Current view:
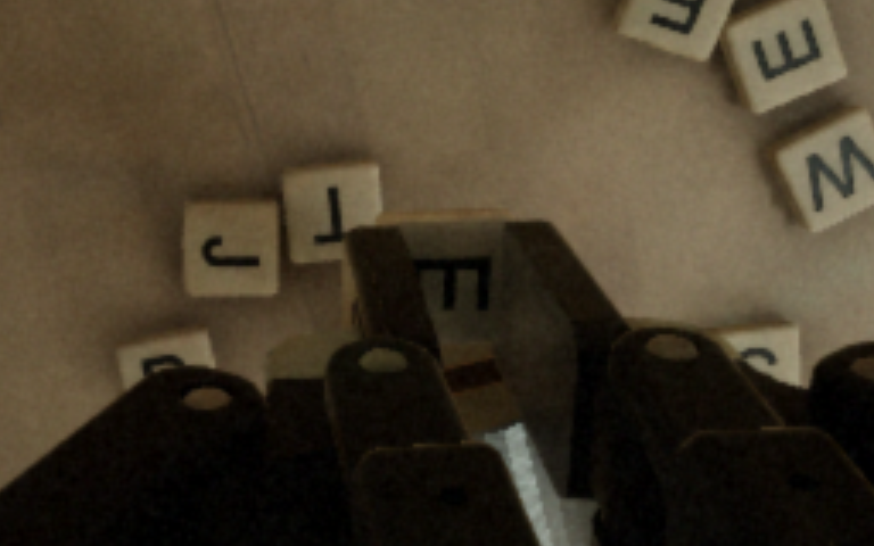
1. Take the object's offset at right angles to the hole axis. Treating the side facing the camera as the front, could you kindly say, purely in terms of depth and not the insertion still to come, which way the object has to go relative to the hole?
Toward the back
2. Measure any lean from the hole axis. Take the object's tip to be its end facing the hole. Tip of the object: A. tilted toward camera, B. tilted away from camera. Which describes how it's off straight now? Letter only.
B
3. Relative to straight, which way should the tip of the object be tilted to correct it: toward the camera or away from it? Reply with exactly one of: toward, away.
toward
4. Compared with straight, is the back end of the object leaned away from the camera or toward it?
Toward the camera
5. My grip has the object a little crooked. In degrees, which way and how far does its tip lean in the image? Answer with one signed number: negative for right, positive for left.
14.8°
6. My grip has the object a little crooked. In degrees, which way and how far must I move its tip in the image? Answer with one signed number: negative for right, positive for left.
-14.8°
